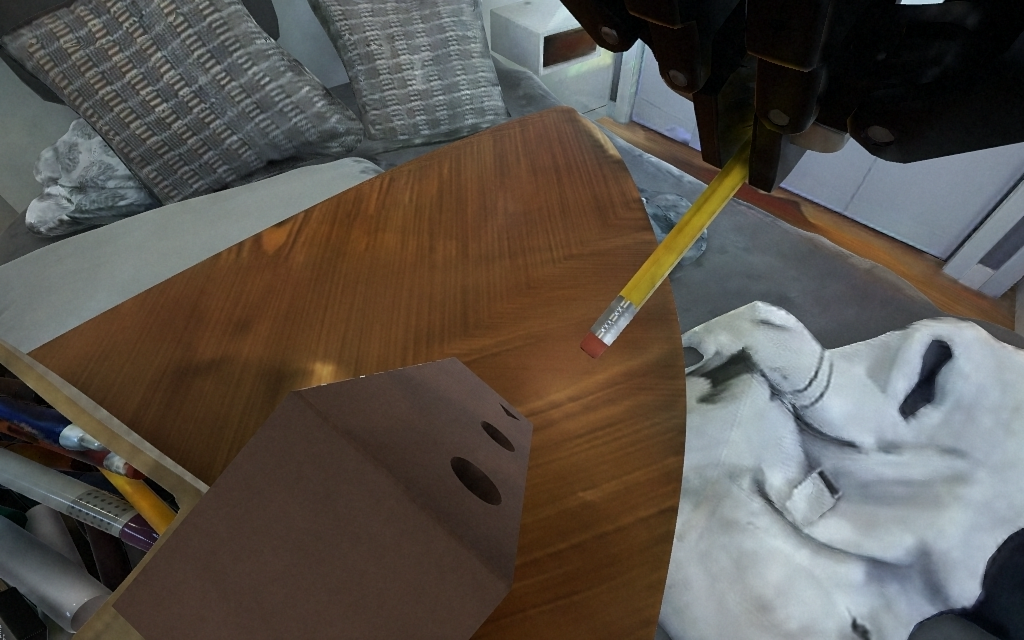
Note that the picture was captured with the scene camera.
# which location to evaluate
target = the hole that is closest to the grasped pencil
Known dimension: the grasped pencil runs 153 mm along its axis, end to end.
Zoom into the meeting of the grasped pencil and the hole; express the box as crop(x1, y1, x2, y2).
crop(400, 230, 680, 510)
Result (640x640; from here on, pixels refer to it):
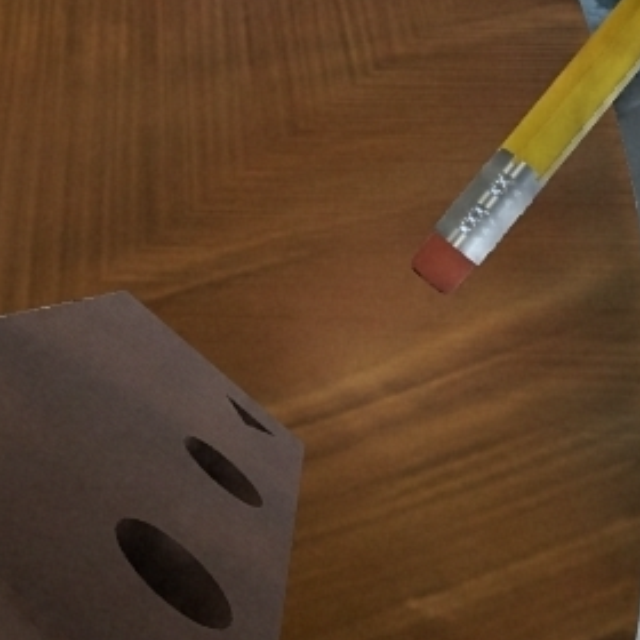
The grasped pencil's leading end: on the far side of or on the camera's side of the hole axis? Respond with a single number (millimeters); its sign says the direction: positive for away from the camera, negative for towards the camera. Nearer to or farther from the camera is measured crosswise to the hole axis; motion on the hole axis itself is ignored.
5
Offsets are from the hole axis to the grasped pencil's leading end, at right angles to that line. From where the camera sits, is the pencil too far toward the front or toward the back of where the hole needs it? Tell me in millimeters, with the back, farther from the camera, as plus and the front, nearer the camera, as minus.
+5 mm
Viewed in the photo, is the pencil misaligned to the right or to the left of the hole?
Right
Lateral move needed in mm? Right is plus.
-4 mm
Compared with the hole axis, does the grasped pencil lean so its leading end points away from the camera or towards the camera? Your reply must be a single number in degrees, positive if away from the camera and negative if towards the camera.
0.4
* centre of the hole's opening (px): [223, 470]
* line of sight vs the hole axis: 77.3°
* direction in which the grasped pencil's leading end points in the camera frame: [-0.63, 0.77, 0.02]
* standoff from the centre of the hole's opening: 34 mm
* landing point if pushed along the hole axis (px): [253, 486]
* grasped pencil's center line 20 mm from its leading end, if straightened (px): [529, 160]
